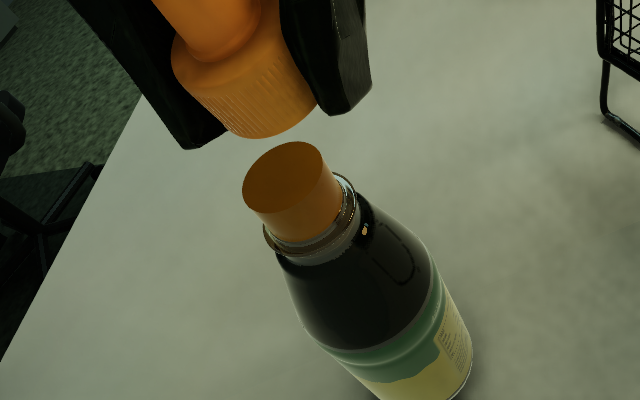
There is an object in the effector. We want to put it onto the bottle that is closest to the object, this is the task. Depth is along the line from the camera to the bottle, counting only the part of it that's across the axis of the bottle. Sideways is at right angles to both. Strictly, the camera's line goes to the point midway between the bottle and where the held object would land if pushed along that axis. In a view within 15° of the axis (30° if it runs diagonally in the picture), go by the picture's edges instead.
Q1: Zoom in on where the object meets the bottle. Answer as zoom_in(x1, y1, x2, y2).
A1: zoom_in(150, 0, 470, 320)
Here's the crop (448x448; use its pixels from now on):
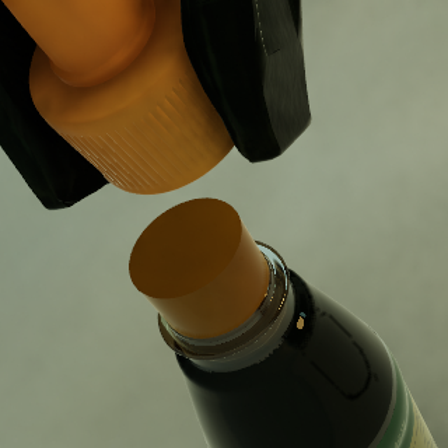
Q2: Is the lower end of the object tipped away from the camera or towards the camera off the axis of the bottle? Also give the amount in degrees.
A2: 10 degrees away
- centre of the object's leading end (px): [173, 113]
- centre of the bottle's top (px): [184, 246]
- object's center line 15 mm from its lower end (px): [123, 57]
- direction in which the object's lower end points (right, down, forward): [0.43, 0.37, 0.82]
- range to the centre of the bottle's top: 14.4 cm
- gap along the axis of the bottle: 2.85 cm
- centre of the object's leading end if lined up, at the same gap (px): [109, 146]
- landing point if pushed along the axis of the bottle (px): [239, 219]
